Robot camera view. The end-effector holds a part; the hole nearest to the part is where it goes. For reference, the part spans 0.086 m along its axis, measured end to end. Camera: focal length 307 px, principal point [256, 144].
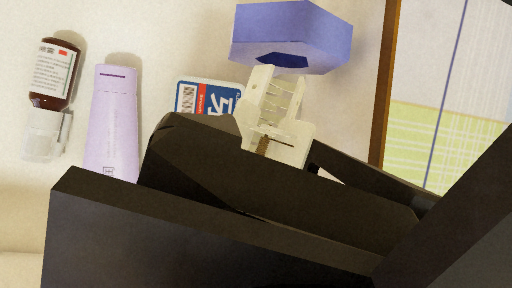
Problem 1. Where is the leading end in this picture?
[282, 74]
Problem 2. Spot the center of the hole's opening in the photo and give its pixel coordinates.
[283, 60]
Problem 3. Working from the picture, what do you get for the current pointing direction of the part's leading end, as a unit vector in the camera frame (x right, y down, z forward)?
[0.33, -0.94, 0.00]
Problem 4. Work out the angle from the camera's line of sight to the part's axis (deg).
76 degrees
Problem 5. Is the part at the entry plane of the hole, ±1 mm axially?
no
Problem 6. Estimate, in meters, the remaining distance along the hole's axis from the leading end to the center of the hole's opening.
0.0114 m
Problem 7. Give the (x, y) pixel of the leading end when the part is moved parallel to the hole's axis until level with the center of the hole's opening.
[284, 54]
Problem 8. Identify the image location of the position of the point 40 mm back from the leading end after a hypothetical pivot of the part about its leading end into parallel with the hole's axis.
[273, 142]
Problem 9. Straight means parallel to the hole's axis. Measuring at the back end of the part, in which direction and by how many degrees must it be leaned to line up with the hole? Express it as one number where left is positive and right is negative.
-13°
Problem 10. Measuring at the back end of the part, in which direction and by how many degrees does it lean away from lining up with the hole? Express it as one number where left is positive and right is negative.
+13°
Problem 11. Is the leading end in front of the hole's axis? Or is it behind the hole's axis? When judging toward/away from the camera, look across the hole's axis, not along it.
in front
